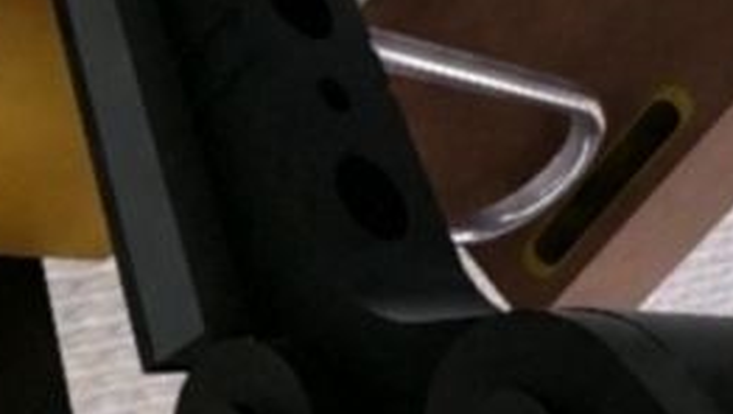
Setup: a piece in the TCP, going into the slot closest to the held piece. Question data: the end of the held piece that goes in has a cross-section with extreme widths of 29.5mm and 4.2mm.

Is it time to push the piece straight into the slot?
Not yet. Roll the piece 3 degrees anticlockwise, as seen from its tail end. Then slide it straight in.
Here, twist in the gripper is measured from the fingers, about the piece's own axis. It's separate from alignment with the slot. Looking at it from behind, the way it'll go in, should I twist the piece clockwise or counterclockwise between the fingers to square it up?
clockwise
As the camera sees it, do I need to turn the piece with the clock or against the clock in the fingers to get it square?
with
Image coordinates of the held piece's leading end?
(568, 177)
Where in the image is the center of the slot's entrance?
(604, 184)
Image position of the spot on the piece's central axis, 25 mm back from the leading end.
(458, 158)
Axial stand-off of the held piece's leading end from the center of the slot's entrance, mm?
9.1 mm
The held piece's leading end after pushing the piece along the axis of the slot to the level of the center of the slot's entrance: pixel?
(604, 184)
